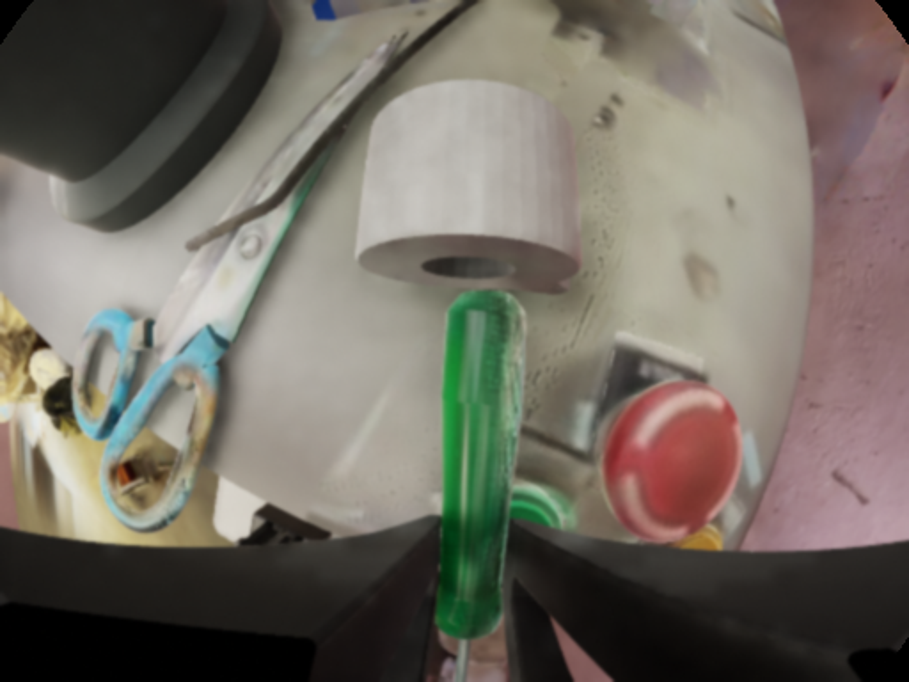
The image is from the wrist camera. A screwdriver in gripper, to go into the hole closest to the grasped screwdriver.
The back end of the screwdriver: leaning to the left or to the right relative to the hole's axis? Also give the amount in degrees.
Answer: 0.3° left

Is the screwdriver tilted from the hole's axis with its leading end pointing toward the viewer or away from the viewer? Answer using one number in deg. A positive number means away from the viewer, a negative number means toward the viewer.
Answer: -0.1
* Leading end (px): (487, 292)
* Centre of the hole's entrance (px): (468, 268)
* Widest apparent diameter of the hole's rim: 94 px
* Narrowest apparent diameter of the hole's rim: 22 px
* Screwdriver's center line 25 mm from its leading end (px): (481, 423)
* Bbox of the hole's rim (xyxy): [421, 256, 515, 278]
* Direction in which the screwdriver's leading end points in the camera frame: [0.05, -1.00, 0.03]
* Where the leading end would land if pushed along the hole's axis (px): (487, 268)
